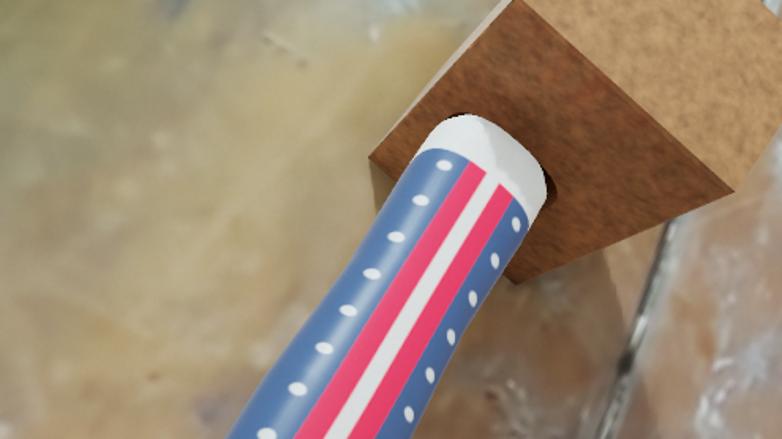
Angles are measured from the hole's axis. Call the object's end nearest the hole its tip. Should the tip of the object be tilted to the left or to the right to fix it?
The tip should be tilted to the right.

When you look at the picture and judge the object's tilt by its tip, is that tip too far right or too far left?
The tip is too far left.

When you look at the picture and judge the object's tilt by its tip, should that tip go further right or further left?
The tip should go further right.

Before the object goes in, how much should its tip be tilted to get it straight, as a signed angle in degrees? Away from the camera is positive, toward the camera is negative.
-15°

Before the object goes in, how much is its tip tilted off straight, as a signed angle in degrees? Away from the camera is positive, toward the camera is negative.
+15°

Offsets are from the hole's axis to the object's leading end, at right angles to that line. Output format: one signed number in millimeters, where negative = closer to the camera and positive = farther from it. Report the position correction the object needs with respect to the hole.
18.6
